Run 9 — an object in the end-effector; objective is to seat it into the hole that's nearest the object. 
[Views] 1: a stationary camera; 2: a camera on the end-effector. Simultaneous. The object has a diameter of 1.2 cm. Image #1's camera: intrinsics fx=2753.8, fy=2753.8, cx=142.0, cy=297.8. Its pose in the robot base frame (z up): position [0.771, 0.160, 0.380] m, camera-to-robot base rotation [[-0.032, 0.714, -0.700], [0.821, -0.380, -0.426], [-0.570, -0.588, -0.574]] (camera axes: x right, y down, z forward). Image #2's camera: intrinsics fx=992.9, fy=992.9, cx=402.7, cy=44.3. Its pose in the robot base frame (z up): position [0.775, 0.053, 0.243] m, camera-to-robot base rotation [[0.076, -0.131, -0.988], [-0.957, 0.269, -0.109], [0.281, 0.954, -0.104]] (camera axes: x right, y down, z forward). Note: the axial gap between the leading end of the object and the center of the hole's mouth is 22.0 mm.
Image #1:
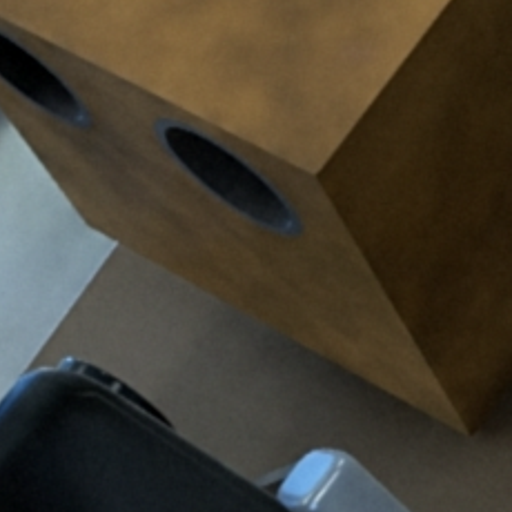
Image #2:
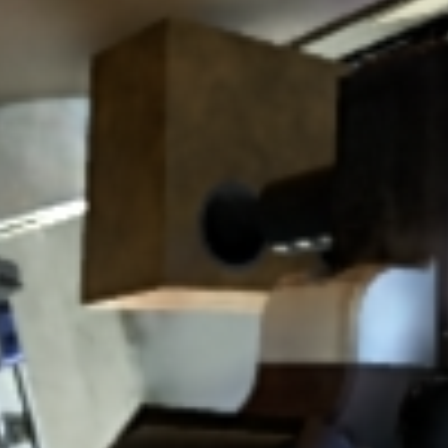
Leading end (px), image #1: (123, 401)
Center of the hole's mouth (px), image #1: (227, 177)
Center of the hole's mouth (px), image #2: (235, 226)
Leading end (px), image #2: (286, 214)
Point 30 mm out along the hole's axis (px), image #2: (356, 193)
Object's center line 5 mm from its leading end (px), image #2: (306, 210)
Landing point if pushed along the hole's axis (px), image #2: (201, 237)
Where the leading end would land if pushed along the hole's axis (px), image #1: (281, 195)
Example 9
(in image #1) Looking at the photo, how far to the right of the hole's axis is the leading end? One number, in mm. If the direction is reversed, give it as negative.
4.5
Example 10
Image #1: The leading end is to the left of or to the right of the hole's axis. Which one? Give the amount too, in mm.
Right, 4.5 mm
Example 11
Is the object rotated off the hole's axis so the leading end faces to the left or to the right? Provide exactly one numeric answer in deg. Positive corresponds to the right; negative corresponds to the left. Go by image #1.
-1
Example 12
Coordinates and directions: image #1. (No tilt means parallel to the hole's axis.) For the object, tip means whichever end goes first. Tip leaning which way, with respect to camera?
Away from the camera.
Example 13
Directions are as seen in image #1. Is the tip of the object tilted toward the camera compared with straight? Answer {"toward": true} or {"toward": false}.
{"toward": false}
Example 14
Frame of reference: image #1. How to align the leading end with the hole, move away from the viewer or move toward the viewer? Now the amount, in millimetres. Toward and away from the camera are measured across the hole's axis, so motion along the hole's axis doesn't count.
Away, 6.2 mm
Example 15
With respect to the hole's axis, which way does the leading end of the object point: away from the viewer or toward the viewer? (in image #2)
Away
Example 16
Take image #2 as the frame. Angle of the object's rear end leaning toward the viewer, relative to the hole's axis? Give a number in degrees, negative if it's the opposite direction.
4
